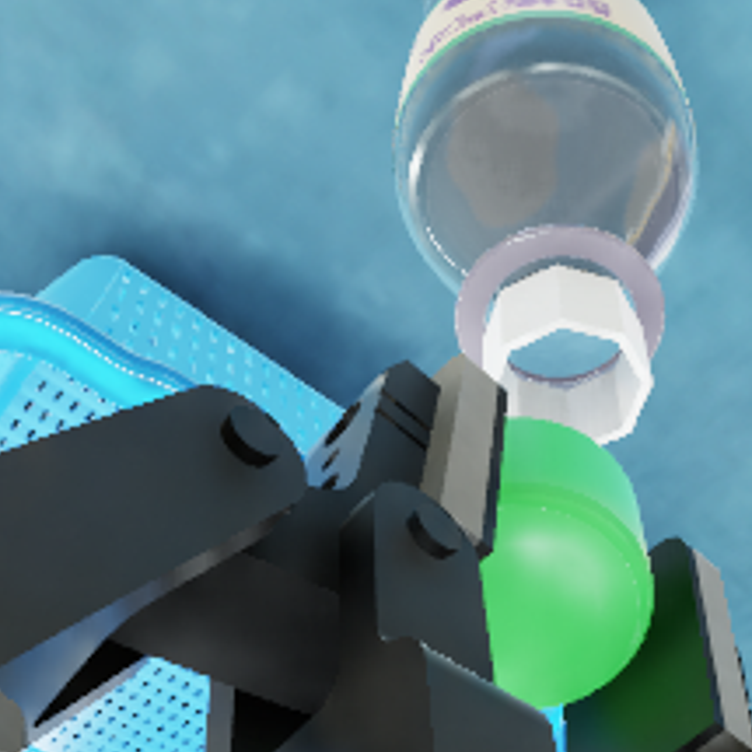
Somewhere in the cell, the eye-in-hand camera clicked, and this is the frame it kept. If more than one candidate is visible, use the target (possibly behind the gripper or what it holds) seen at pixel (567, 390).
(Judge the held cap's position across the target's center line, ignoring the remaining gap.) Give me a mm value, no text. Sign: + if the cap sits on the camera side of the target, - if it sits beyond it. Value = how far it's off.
4
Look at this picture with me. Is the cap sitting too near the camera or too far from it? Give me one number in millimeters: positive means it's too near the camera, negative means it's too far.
+4 mm
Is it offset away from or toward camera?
Toward
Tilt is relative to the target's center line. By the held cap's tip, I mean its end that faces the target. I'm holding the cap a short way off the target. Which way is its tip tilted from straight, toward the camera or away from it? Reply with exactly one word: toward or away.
away
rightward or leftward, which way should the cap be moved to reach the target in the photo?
rightward
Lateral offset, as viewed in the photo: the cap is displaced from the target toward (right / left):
Left
